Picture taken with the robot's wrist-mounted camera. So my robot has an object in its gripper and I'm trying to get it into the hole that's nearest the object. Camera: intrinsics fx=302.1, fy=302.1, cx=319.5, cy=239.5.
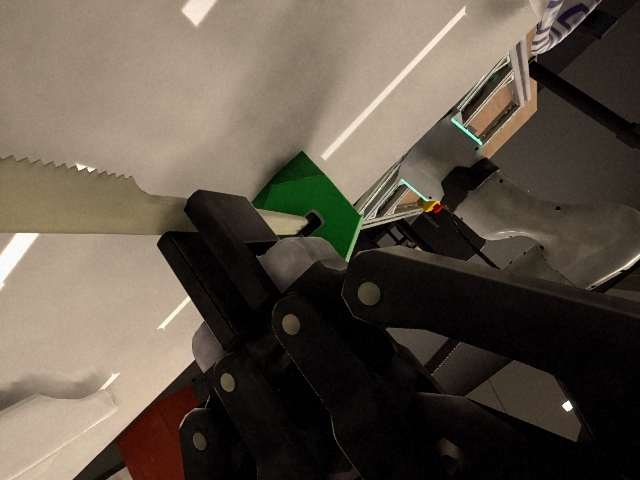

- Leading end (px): [301, 225]
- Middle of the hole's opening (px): [305, 227]
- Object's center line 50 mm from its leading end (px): [230, 220]
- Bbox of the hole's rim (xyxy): [290, 212, 321, 241]
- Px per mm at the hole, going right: 1.9
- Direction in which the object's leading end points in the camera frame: [0.42, -0.01, 0.91]
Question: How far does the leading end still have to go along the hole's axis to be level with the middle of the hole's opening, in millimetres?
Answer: Hard to tell from nearly end-on: about 0 to 7 mm. A side view would settle it.
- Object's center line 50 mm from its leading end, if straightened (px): [264, 224]
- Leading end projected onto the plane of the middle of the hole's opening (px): [303, 225]
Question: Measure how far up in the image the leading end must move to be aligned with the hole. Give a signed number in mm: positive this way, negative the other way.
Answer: -0.6
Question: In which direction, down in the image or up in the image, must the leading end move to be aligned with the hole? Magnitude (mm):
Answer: Down, 0.6 mm
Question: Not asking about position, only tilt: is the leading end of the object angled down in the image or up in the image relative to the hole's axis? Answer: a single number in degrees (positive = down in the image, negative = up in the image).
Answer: 1
